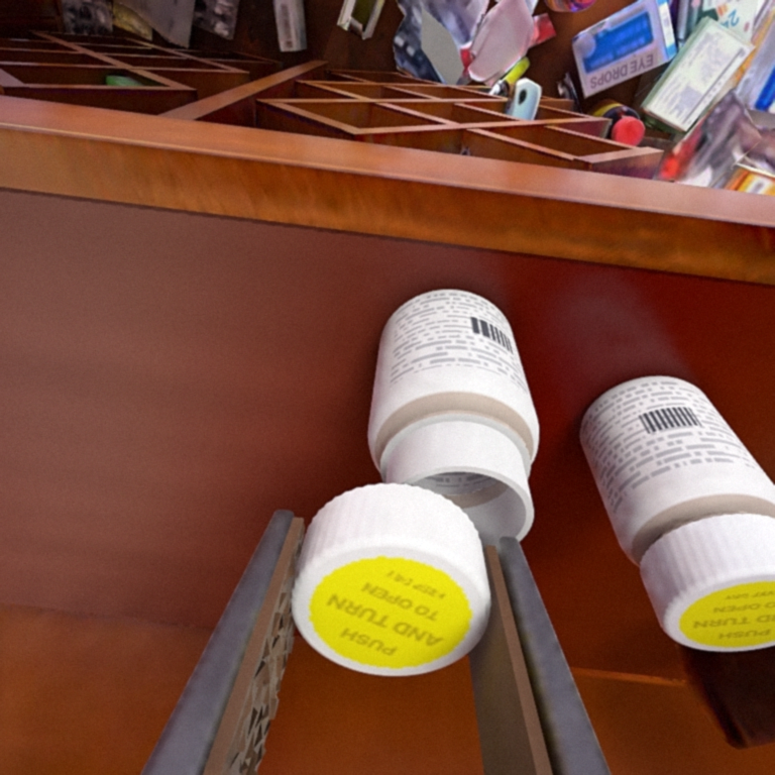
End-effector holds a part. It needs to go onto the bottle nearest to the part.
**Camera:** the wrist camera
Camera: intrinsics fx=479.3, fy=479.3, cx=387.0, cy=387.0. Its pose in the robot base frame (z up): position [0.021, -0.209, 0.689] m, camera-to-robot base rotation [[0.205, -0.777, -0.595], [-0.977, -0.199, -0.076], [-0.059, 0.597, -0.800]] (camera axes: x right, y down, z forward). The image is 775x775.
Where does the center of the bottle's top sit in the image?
(457, 518)

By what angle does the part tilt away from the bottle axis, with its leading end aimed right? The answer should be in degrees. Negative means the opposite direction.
-1

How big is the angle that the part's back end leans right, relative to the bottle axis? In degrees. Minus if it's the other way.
1

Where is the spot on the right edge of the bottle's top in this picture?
(533, 519)

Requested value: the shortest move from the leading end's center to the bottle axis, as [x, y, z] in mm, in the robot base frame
[9.6, -11.6, 0.0]

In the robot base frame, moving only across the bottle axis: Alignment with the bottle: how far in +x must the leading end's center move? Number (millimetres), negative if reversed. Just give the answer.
9.6

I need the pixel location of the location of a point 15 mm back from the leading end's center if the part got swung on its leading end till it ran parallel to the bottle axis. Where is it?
(388, 625)

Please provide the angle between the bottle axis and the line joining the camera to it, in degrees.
52°

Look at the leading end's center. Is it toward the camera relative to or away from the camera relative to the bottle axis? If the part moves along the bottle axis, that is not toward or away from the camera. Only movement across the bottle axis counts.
Away

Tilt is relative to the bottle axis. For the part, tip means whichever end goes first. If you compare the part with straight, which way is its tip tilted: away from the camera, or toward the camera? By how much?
Away from the camera, 10 degrees

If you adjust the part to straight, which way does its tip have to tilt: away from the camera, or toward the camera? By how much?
Toward the camera, 10 degrees

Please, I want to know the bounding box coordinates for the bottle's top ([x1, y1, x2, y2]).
[382, 465, 534, 561]

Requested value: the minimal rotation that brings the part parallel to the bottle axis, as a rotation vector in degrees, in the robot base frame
[1, -10, 0]

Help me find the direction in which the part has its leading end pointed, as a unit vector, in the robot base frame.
[-0.18, -0.02, -0.98]

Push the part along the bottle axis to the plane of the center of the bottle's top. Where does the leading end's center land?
(393, 535)

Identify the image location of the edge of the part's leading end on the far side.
(395, 615)

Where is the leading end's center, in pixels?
(392, 554)

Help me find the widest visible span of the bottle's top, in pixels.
151 px

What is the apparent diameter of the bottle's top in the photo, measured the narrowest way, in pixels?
96 px
